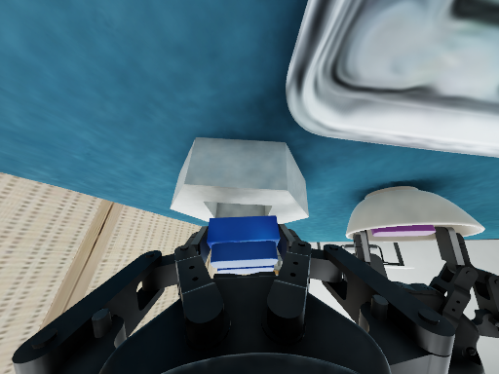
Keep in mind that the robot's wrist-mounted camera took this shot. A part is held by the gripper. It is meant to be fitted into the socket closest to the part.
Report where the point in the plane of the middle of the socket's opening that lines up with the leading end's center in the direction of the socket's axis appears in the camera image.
[244, 213]

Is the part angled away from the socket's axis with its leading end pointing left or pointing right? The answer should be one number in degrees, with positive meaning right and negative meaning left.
-5

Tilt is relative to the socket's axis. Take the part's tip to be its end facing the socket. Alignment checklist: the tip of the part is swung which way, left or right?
left

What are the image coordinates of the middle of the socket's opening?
[239, 213]

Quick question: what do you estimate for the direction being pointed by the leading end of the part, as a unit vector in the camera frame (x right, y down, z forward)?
[-0.05, -0.80, 0.60]

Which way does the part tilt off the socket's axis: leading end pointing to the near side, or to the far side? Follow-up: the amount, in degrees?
12° to the far side

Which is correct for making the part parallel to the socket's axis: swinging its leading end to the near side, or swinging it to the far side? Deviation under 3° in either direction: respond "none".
near side

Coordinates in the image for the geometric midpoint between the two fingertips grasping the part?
[243, 235]

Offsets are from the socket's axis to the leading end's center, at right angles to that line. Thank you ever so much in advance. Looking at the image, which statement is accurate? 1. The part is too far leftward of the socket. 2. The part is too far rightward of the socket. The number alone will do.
2

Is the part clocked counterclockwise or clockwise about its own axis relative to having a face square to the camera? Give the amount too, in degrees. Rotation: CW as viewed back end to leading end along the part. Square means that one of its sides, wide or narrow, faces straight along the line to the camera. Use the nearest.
1° counterclockwise

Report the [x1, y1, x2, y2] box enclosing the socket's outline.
[202, 201, 272, 222]

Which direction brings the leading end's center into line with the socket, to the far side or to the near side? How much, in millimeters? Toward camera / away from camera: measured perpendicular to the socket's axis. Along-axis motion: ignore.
Can't tell exactly from this view: somewhere between 8.0 mm to the near side and 8.0 mm to the far side. A closer look or another angle would help.

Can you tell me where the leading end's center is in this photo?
[243, 229]

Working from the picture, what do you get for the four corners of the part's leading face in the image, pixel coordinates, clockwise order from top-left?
[209, 217], [276, 214], [269, 238], [219, 241]

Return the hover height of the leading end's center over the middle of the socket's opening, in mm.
16.9
